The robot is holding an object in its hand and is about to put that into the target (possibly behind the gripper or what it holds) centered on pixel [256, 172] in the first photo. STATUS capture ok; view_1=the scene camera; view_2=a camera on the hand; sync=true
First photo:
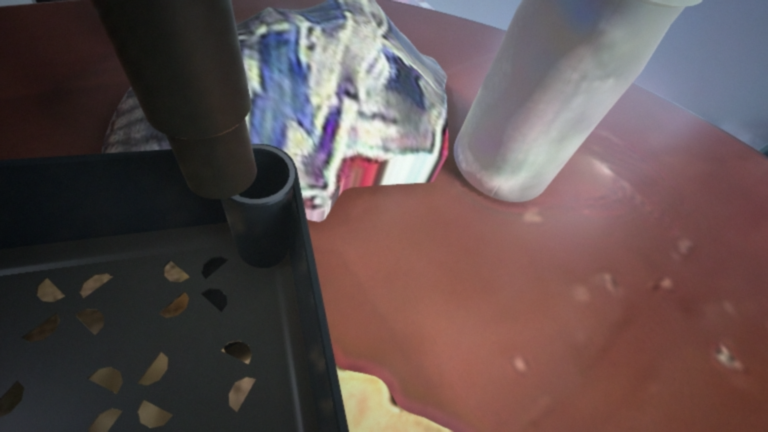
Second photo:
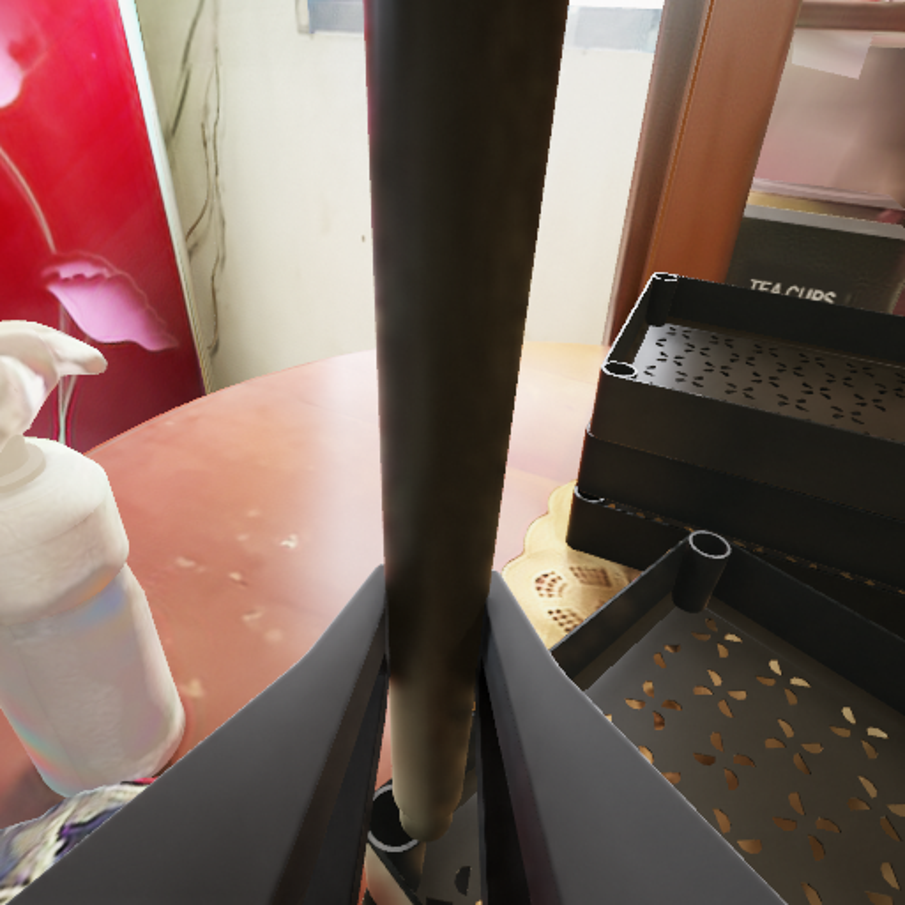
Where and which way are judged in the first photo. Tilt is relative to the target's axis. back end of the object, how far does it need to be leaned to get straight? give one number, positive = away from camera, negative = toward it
-5°
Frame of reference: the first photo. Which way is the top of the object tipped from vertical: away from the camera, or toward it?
away
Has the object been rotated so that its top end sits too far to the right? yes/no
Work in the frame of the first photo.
no
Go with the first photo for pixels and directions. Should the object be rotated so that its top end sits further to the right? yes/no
yes
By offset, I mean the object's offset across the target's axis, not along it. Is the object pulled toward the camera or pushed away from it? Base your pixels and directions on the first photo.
pulled
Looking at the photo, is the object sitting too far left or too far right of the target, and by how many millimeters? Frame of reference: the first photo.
Too far left, 7 mm
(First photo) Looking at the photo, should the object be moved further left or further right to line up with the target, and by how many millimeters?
Further right, 7 mm
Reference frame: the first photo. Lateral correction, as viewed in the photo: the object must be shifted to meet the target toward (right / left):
Right
